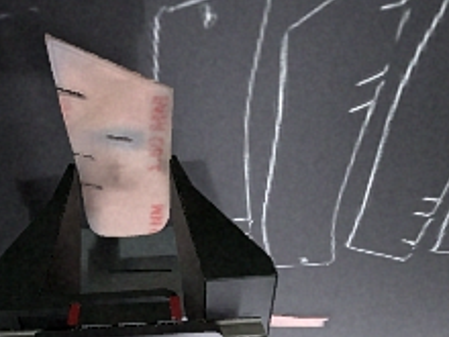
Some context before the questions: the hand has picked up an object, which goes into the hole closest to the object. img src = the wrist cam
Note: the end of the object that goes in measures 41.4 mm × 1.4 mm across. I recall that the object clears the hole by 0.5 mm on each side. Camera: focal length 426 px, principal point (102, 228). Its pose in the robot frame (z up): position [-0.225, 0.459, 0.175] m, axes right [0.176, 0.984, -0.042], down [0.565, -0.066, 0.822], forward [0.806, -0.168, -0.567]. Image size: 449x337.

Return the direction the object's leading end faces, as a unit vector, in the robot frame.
[1.00, 0.01, 0.08]
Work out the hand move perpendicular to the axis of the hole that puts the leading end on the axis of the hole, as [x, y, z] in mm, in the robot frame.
[0.0, -2.8, -14.2]
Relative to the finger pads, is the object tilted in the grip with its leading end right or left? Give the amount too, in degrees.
3 deg right
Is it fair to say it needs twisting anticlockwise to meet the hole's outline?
No
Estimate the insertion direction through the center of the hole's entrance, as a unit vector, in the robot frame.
[1.00, 0.00, 0.00]
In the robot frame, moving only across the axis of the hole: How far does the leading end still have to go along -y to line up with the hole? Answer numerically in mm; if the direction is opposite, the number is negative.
2.8
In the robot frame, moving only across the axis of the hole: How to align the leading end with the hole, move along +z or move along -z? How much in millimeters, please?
14.2 mm -z
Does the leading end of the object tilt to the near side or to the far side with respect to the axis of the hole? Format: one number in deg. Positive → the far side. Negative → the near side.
-5
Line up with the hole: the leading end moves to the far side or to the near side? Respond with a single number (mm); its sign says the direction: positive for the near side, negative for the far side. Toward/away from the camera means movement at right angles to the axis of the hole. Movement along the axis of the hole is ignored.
-14.5
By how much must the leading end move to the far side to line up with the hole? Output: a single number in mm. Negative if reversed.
14.5
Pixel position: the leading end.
(132, 234)
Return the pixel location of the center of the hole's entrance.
(139, 270)
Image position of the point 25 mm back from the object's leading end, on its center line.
(125, 202)
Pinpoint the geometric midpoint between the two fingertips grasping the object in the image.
(124, 185)
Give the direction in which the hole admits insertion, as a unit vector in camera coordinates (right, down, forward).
[0.18, 0.57, 0.81]
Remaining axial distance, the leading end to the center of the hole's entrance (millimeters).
Unclear from this far: probably 59 to 88 mm. A closer look would help.
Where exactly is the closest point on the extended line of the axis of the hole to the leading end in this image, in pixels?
(126, 213)
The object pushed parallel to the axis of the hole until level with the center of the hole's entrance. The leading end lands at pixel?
(144, 290)
